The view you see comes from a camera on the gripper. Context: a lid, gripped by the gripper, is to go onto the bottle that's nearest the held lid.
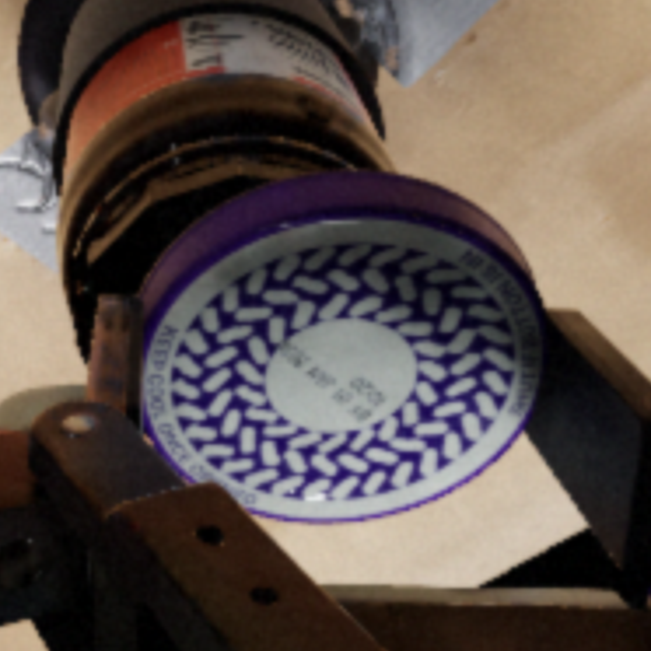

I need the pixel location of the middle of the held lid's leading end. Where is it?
(332, 342)

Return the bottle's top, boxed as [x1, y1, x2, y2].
[77, 177, 420, 463]

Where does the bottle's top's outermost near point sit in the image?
(211, 179)

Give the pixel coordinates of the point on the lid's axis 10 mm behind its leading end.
(342, 384)

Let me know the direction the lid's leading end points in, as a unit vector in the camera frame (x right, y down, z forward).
[-0.01, -0.49, 0.87]

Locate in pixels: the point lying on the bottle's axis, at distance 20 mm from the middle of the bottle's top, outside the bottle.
(260, 404)

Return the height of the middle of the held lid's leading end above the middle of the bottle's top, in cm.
0.92

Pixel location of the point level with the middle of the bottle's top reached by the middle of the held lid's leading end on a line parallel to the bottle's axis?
(323, 310)

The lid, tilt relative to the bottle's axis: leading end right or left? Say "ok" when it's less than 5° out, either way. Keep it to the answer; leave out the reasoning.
ok

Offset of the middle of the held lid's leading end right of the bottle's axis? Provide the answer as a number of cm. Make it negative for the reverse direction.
1.34

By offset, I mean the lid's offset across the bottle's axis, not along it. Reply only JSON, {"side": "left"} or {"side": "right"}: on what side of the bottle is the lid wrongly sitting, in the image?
{"side": "right"}

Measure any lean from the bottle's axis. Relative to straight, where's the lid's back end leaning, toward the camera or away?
It's leaning away from the camera.

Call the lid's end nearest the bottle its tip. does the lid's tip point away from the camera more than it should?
no

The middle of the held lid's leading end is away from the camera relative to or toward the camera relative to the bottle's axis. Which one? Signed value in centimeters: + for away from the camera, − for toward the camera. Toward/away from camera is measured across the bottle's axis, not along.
-0.08

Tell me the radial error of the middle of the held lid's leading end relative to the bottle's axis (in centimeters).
1.35
